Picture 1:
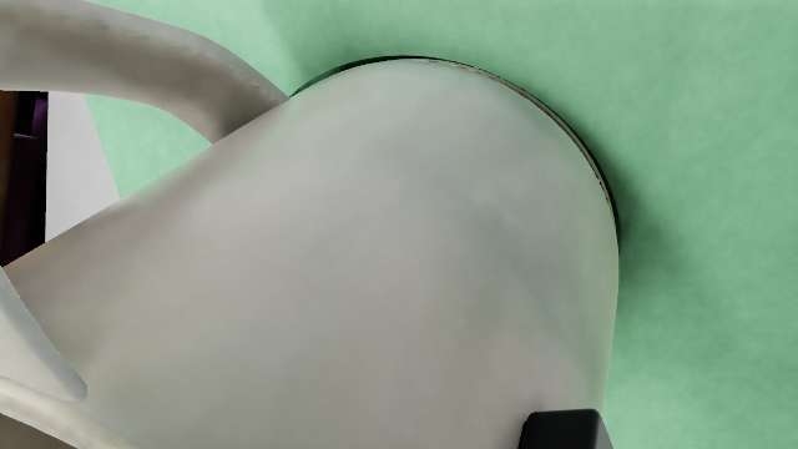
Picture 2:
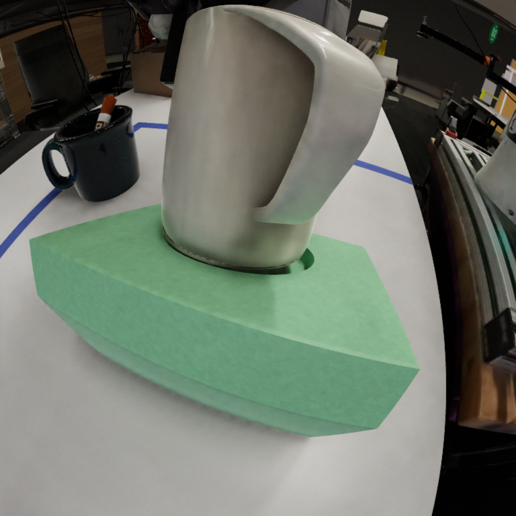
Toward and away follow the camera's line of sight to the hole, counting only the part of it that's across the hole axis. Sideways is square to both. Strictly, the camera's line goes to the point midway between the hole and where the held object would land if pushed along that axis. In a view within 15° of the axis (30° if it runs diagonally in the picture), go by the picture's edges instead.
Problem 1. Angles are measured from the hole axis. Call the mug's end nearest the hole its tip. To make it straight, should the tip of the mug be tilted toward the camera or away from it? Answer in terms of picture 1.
The tip should be tilted 5.2° toward the camera.
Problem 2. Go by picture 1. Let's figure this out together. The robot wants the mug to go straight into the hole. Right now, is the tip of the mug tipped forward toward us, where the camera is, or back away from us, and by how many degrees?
Back away from us, 5.2 degrees.
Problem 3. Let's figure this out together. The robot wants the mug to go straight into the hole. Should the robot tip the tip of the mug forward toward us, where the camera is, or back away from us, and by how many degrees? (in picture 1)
Forward toward us, 5.2 degrees.
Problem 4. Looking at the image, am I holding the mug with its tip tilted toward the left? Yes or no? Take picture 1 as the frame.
No
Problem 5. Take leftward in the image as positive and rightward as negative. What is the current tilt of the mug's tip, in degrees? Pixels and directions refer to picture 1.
-4.2°
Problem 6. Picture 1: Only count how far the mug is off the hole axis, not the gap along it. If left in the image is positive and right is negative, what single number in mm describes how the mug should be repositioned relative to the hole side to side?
+1.1 mm
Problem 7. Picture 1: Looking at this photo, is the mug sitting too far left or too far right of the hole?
It's sitting too far right.
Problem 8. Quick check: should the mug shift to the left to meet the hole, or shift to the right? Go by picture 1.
It should shift to the left.
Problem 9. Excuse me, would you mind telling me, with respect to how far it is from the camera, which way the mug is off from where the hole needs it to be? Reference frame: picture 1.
Too near the camera
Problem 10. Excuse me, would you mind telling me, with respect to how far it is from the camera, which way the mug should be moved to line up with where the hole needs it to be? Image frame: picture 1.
Farther from the camera
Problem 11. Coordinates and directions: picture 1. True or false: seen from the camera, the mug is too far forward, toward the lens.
True
